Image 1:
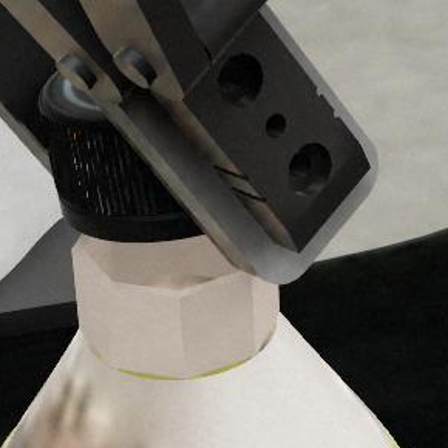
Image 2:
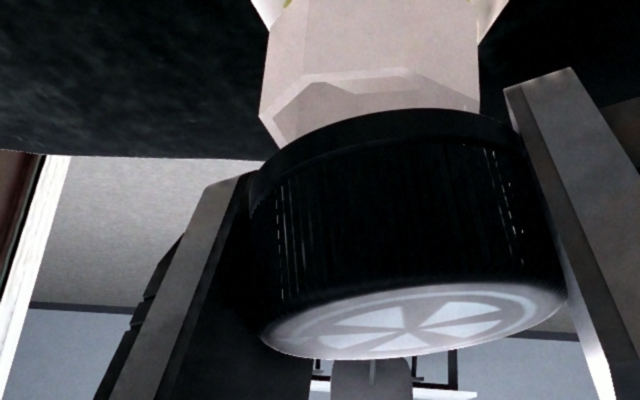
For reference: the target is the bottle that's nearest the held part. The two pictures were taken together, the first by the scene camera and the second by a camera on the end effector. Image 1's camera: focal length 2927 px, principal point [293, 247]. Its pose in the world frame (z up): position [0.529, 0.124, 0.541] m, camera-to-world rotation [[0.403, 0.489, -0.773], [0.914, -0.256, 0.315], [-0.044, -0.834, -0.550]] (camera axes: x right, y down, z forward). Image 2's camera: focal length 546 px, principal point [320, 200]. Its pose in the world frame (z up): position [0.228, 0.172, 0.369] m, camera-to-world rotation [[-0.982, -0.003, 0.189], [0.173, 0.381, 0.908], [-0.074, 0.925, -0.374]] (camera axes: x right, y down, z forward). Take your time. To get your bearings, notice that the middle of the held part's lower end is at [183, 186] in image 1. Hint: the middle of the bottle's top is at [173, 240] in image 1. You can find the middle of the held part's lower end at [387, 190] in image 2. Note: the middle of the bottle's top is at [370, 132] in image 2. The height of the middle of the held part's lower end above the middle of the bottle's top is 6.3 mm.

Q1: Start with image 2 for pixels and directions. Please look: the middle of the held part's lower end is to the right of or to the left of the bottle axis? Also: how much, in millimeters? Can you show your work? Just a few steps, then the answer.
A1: Leading end at [387, 190], bottle at [370, 132]
Gap along the axis ≈ 6.3 mm
Pushed straight on, it lands at [388, 142]
Its miss has a component of 18.2 px to the right
Scale that way ≈ 8.54 px/mm
Offset = 18.2 / 8.54 = 2.1 mm
So: Right, 2.1 mm
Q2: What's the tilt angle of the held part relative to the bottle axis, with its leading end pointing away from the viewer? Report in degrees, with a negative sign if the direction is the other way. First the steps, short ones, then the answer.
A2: Leading end at [387, 190]
10 mm back along its center line: [400, 272]
If it were straight, that would be at [384, 275]
The difference has a component of 1.9 px toward the viewer
At about 2.39 px/mm, that's 1.9 / 2.39 = 0.8 mm
Its tail end leans asin(0.8 / 10) = 5° that way, so its leading end points away from the viewer
So: 5
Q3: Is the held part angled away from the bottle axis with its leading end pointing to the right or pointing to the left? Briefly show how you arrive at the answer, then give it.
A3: Leading end at [387, 190]
10 mm back along its center line: [400, 272]
If it were straight, that would be at [384, 275]
The difference has a component of 15.7 px to the right
At about 9.37 px/mm, that's 15.7 / 9.37 = 1.7 mm
Its tail end leans asin(1.7 / 10) = 10° that way, so its leading end points to the left
So: Left
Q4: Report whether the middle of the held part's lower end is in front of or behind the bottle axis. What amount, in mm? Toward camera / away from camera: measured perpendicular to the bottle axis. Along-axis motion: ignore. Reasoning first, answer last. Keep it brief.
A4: Image 2: leading end at [387, 190], bottle at [370, 132]
Image 1: leading end at [183, 186], bottle at [173, 240]
Let g be the gap along the axis, d the offset away from image 2's camera, and s the offset to the right in image 2
s ≈ 2.1 mm
In image 2 it looks 6.6 mm out along the axis: 0.87 g + 0.49 d - 0.01 s = 6.6
In image 1 it looks 1.8 mm across the axis (right is positive): 0.97 d - 0.24 s = 1.8
Solving: g = 6.3 mm, d = 2.4 mm
So: Behind, 2.4 mm
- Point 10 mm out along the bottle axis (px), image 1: [168, 174]
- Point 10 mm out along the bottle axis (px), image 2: [367, 212]
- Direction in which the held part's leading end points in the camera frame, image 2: [-0.09, -0.89, 0.46]
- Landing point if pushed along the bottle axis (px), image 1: [186, 228]
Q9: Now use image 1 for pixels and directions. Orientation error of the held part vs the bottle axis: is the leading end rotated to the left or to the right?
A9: Right
